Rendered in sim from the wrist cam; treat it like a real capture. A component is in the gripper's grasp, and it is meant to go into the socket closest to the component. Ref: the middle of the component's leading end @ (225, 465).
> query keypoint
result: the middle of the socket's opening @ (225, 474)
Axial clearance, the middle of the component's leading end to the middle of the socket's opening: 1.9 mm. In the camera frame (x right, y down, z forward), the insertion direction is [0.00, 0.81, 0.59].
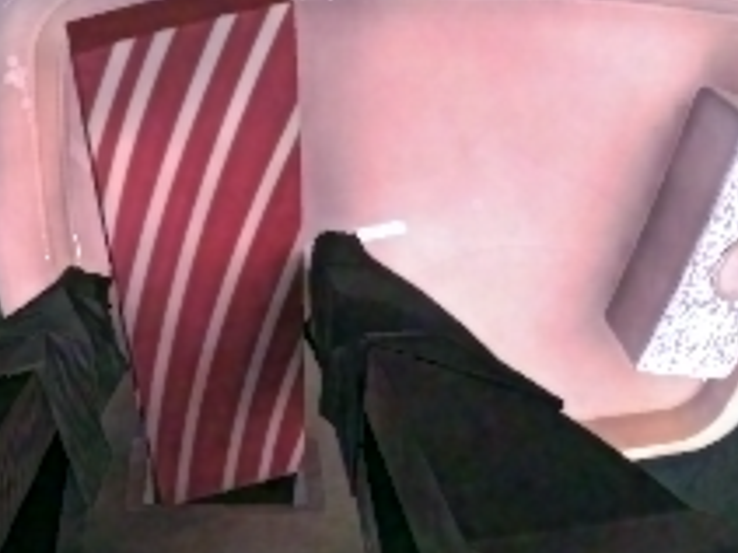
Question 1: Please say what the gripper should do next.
Swing the component's rear end 6° right and 2° farther from the camera, pivoting on its leading end. Turn it 15° clockwise, as seen from its rear end. Then slide it straight in.
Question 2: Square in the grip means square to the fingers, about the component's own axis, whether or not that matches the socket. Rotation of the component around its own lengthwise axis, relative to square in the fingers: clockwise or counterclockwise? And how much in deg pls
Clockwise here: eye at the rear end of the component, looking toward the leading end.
15° counterclockwise
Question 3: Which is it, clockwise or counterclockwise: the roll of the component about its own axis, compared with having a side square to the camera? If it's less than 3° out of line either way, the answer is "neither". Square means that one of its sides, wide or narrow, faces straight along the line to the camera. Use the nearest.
counterclockwise
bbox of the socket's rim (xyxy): [144, 444, 307, 505]
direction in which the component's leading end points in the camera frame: [0.11, 0.78, 0.61]
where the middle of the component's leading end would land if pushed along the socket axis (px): (225, 472)
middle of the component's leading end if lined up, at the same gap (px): (226, 467)
